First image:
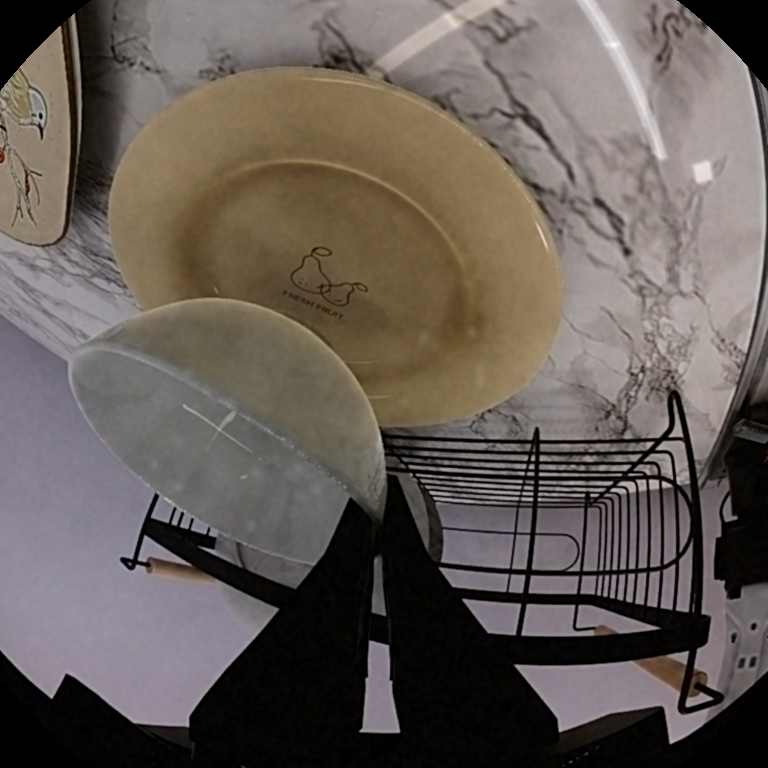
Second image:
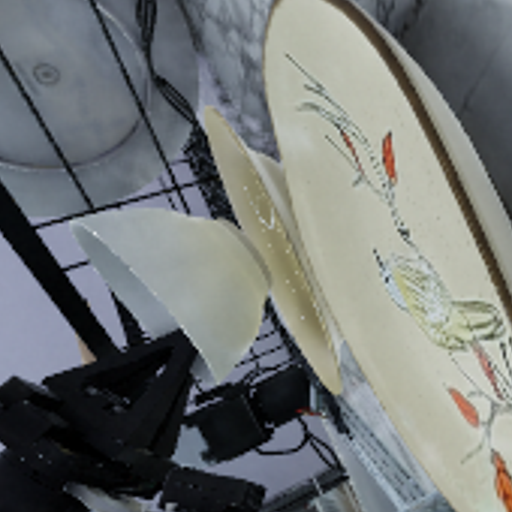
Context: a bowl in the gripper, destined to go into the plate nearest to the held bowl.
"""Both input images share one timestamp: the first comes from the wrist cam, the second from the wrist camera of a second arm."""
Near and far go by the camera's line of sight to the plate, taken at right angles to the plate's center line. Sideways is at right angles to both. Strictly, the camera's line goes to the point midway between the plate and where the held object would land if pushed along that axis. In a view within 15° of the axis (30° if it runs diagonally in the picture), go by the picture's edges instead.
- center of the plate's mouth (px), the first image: [304, 327]
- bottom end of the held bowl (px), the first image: [285, 360]
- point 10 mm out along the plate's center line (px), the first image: [296, 347]
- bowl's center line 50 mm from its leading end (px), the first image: [227, 456]
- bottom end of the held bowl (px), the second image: [245, 254]
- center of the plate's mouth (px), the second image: [272, 262]
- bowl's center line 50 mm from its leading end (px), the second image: [170, 296]
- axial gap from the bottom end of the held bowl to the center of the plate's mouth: 12.5 mm
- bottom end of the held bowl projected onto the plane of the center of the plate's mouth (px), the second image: [265, 247]
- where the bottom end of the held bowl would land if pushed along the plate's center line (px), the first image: [295, 337]
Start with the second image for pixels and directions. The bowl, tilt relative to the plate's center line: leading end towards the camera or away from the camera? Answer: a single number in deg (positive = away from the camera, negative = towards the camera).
12
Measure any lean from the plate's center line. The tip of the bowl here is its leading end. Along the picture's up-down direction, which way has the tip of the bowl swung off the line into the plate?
Upward
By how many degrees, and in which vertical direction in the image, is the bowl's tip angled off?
12° up
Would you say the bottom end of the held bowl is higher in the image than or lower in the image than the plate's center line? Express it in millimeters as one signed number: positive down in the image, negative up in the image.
-10.1
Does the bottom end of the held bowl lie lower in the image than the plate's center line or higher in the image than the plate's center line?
higher
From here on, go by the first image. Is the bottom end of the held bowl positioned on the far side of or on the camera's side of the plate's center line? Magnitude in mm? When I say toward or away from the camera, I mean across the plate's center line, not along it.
far side, 9.9 mm
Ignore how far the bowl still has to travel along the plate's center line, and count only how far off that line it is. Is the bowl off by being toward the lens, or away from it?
Away from the lens, 9.9 mm.
